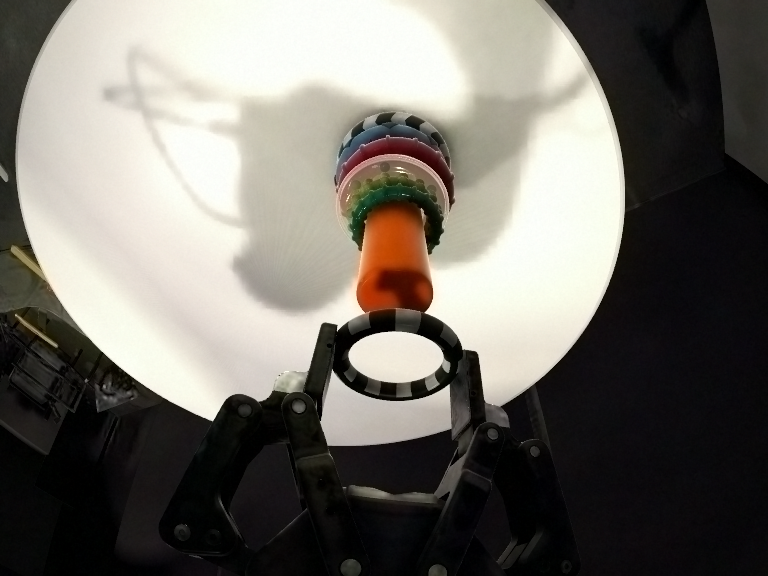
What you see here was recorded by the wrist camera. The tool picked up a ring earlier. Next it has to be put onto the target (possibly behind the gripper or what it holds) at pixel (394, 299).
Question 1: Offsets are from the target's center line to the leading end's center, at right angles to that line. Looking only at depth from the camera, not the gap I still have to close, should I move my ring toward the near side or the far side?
Toward the near side.
